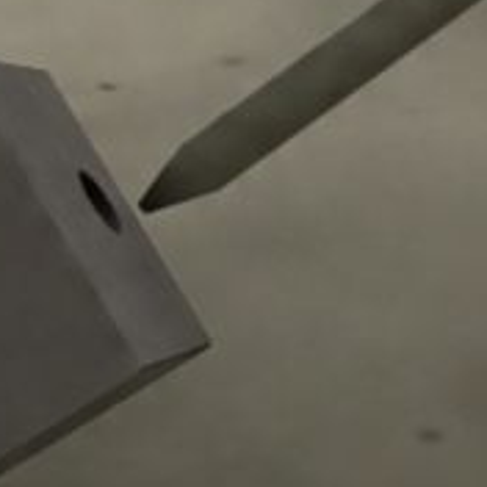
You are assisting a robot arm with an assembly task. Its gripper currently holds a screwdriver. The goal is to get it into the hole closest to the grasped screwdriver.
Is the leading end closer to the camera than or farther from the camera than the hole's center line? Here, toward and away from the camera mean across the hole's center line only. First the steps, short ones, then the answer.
Leading end at (141, 209), hole at (100, 202)
Gap along the axis ≈ 3.0 mm
Pushed straight in, it lands at (110, 228)
Its miss has a component of 5.8 px closer to the camera
Scale that way ≈ 2.71 px/mm
Offset = 5.8 / 2.71 = 2.1 mm
Final answer: closer
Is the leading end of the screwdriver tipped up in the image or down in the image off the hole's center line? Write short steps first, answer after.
Leading end at (141, 209)
20 mm back along its center line: (341, 64)
If it were straight, that would be at (352, 80)
The difference has a component of 19.3 px up in the image
At about 12.32 px/mm, that's 19.3 / 12.32 = 1.6 mm
Its tail end leans asin(1.6 / 20) = 5° that way, so its leading end points down in the image
Final answer: down
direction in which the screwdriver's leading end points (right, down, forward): [-0.81, 0.59, -0.01]
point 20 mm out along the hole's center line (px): (309, 74)
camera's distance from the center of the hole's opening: 19.4 cm
